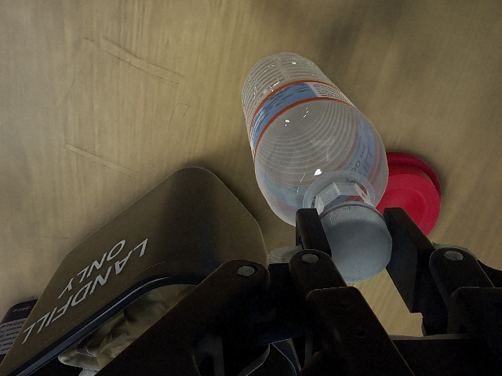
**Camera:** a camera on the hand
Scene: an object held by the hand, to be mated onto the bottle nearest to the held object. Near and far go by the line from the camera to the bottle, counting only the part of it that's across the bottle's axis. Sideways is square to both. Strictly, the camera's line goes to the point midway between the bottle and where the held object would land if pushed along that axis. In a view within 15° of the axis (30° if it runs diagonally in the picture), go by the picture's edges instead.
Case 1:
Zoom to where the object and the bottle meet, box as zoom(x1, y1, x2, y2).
zoom(270, 160, 420, 310)
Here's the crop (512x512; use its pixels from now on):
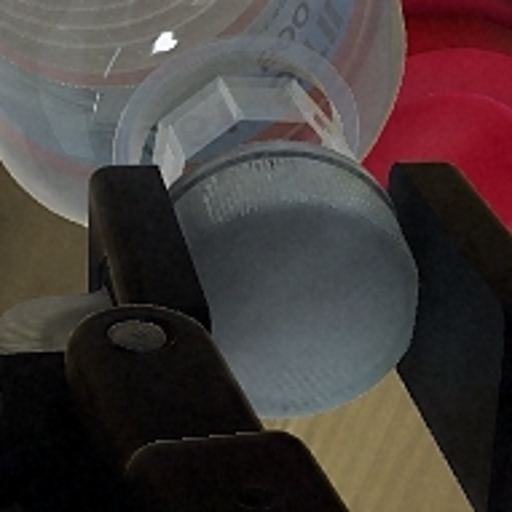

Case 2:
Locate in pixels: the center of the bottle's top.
(259, 193)

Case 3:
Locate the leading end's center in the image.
(267, 254)

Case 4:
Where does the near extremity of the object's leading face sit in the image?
(216, 151)

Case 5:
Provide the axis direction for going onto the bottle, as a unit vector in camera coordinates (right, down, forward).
[-0.07, -0.45, 0.89]

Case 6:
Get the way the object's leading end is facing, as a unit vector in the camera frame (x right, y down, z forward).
[0.01, -0.43, 0.90]

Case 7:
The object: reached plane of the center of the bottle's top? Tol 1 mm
no

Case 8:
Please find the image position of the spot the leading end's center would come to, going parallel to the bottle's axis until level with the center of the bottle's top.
(242, 201)

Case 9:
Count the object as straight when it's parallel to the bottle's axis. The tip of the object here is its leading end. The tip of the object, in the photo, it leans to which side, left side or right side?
right

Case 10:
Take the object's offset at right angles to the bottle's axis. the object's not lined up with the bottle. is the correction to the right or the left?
to the right

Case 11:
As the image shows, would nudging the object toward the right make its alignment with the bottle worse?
No

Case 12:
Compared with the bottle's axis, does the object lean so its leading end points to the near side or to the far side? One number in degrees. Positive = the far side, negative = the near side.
3.7

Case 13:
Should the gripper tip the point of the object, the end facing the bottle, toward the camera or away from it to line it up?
Toward the camera
